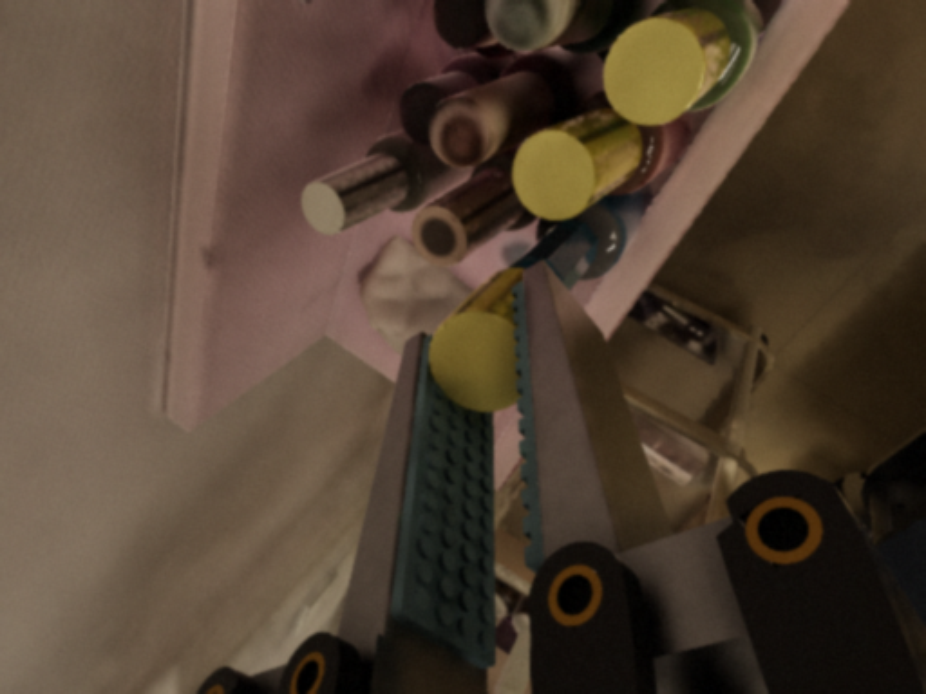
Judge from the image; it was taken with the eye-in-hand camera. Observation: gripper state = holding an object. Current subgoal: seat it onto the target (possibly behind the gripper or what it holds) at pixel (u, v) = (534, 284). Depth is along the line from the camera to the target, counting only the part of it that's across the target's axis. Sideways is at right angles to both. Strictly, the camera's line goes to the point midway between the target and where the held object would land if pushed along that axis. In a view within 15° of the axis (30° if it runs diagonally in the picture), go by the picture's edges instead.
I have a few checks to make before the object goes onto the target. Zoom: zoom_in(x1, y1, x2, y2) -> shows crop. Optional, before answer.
zoom_in(390, 200, 660, 470)
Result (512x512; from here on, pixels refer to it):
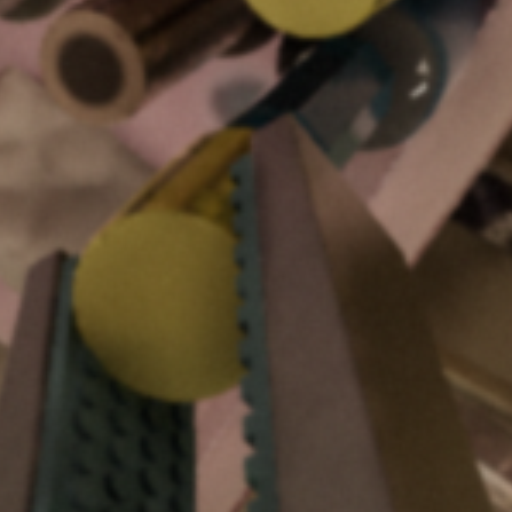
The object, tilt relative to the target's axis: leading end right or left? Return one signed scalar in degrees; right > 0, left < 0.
-2
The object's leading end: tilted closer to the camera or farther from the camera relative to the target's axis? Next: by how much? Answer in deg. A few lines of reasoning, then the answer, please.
If it were straight, the object would be seen about 34° from end-on
It's seen about 20° from end-on
Its tail end leans 34 - 20 = 14° closer to the camera, so its leading end points farther from the camera
So: farther, 14 degrees
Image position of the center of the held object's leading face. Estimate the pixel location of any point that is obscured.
(240, 209)
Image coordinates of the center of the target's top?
(273, 159)
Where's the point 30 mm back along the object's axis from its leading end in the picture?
(182, 291)
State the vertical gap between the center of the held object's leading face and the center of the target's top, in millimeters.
17.2 mm
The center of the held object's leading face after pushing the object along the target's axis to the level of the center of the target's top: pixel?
(289, 156)
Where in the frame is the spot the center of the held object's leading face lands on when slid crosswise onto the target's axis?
(223, 211)
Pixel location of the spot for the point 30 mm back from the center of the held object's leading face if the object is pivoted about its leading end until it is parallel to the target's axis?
(131, 327)
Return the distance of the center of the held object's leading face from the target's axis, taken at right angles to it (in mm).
2.5 mm
